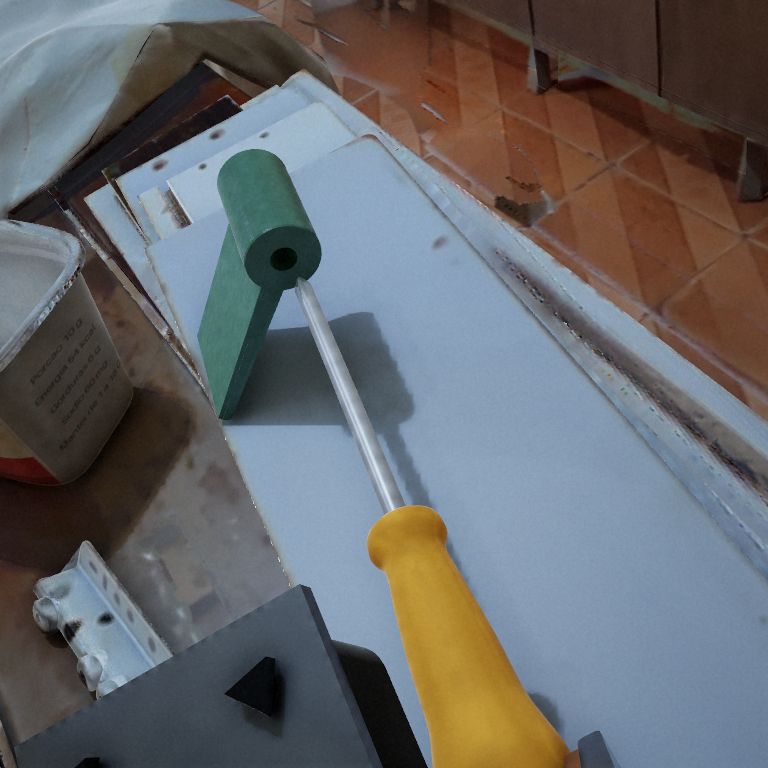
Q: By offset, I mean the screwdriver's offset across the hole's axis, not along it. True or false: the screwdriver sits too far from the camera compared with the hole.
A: True
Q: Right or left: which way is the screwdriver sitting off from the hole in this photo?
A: right
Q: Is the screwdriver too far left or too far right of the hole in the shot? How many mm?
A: Right, 1.9 mm
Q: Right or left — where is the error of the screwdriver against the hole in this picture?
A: Right
